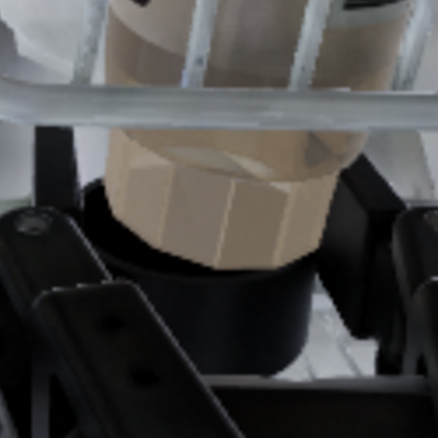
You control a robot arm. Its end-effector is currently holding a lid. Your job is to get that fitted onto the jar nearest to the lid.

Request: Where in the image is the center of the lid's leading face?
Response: (189, 216)

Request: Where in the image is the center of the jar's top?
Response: (212, 201)

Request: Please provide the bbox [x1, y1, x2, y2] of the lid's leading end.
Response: [63, 164, 319, 284]

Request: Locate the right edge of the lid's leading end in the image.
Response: (319, 232)

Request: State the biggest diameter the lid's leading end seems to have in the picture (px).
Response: 257 px

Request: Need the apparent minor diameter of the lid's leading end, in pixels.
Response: 118 px

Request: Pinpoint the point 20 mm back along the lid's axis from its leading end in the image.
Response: (183, 315)

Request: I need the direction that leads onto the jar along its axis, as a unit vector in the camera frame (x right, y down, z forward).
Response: [0.09, -0.89, -0.45]

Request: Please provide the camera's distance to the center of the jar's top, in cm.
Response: 16.5 cm

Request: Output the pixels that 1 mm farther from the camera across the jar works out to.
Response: 3.2

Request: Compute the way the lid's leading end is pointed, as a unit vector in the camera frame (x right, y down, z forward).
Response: [0.00, -0.94, -0.33]

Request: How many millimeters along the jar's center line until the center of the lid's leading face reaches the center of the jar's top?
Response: 4 mm

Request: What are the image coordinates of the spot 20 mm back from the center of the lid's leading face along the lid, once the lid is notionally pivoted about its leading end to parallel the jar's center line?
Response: (170, 305)

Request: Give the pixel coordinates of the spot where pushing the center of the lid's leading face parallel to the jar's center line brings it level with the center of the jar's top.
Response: (193, 197)

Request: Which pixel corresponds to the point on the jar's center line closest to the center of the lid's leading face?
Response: (208, 220)

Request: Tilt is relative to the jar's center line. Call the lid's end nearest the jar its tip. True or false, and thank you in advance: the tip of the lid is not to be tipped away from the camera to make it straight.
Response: True

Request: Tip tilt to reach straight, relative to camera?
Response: 6° toward the camera.
